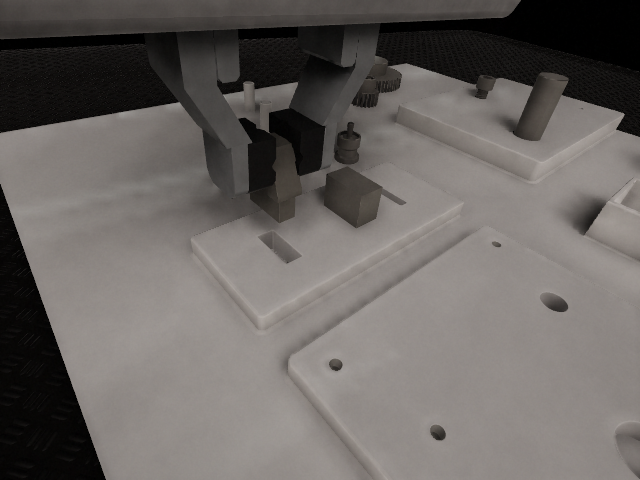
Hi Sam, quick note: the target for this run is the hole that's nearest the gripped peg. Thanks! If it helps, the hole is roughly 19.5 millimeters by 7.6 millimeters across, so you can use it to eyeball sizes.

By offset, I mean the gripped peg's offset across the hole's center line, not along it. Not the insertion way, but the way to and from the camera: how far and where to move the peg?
2.5 mm closer to the camera
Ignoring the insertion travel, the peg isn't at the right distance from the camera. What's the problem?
It's too far from the camera.
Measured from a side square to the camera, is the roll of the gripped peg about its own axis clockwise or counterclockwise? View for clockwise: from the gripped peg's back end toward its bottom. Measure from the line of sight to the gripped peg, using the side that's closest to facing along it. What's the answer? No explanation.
Counterclockwise
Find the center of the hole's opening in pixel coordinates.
x=279, y=245
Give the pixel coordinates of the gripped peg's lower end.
x=271, y=207
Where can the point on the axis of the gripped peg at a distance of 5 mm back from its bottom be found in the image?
x=271, y=195
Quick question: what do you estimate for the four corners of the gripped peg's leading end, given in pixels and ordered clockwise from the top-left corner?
x=249, y=199, x=265, y=193, x=294, y=216, x=279, y=223
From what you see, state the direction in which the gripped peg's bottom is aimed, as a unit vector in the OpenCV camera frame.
[-0.08, 0.77, 0.63]
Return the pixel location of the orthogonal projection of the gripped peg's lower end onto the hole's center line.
x=279, y=211
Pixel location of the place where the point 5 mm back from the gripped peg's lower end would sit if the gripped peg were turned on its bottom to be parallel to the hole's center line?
x=271, y=195
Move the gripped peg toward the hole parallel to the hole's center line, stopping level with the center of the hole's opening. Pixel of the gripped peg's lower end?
x=272, y=241
